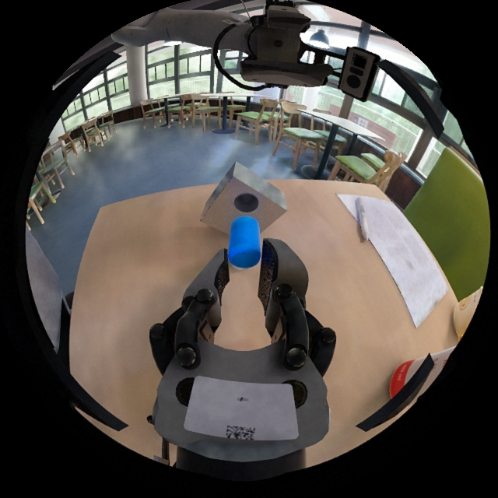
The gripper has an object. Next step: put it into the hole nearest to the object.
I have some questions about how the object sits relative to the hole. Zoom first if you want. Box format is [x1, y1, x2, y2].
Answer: [190, 170, 310, 290]
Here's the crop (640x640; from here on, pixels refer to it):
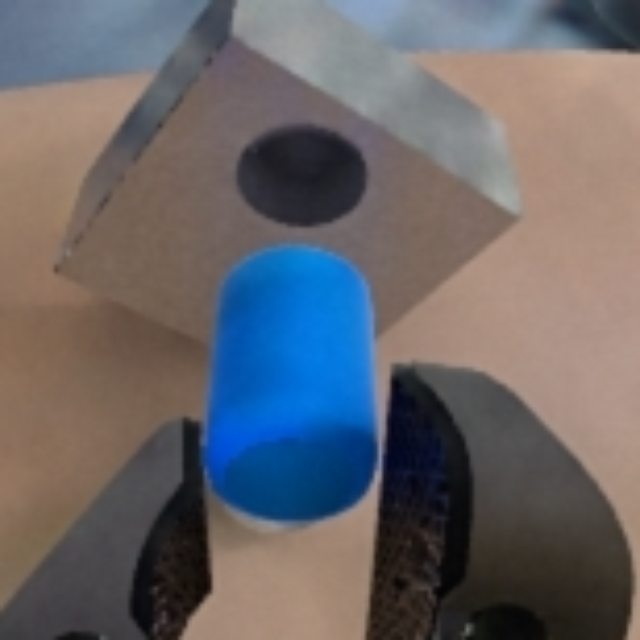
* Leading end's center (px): (294, 305)
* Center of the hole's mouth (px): (301, 177)
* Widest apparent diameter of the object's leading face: 153 px
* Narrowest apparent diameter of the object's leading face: 113 px
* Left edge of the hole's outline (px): (235, 174)
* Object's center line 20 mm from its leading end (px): (292, 395)
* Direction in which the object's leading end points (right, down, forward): [0.00, -0.75, 0.66]
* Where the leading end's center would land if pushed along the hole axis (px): (303, 163)
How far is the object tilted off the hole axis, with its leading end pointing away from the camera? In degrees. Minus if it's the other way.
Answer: 4
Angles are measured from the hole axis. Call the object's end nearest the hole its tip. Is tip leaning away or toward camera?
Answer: away
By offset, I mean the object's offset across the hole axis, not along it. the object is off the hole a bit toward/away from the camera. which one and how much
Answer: toward, 3.5 mm
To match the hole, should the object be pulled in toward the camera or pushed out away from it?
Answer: Pushed out
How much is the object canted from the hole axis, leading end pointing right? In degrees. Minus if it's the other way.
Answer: -1
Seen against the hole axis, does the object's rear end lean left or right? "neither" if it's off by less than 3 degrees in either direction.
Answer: neither
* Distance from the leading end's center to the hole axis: 3.5 mm
